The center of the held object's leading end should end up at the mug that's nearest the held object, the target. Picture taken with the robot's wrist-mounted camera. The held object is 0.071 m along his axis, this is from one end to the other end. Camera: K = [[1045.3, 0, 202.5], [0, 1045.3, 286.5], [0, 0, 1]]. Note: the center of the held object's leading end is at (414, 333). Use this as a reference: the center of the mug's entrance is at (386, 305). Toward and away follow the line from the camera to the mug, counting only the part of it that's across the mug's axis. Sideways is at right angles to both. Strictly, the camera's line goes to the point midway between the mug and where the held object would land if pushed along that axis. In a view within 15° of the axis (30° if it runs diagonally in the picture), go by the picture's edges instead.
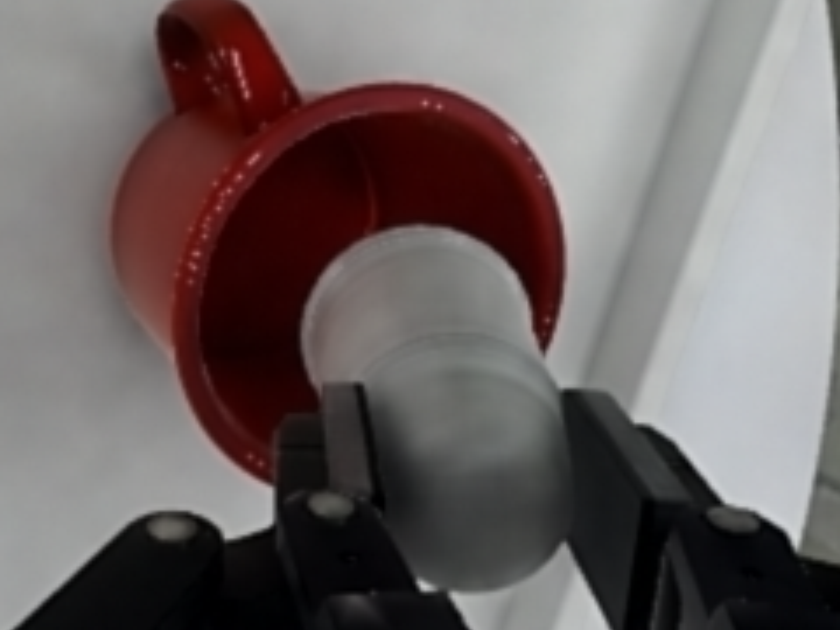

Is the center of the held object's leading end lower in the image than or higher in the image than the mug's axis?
lower
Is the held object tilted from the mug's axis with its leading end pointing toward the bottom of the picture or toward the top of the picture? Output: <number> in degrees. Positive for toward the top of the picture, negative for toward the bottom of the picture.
14
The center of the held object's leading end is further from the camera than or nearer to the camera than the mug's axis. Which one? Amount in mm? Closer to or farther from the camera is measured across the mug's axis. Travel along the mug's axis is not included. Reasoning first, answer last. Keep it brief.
Leading end at (414, 333), mug at (386, 305)
Gap along the axis ≈ 9.8 mm
Pushed straight in, it lands at (391, 319)
Its miss has a component of 11.7 px further from the camera
Scale that way ≈ 4.02 px/mm
Offset = 11.7 / 4.02 = 2.9 mm
Final answer: further, 2.9 mm
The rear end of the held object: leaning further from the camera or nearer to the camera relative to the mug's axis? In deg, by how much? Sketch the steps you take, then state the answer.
Leading end at (414, 333)
50 mm back along its center line: (457, 449)
If it were straight, that would be at (573, 429)
The difference has a component of 71.5 px nearer to the camera
At about 4.91 px/mm, that's 71.5 / 4.91 = 14.6 mm
Its rear end leans asin(14.6 / 50) = 17° that way, so its leading end points further from the camera
Final answer: nearer, 17°
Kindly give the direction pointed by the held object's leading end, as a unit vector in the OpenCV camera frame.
[0.06, -0.32, 0.95]
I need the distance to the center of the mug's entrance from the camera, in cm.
22.2 cm
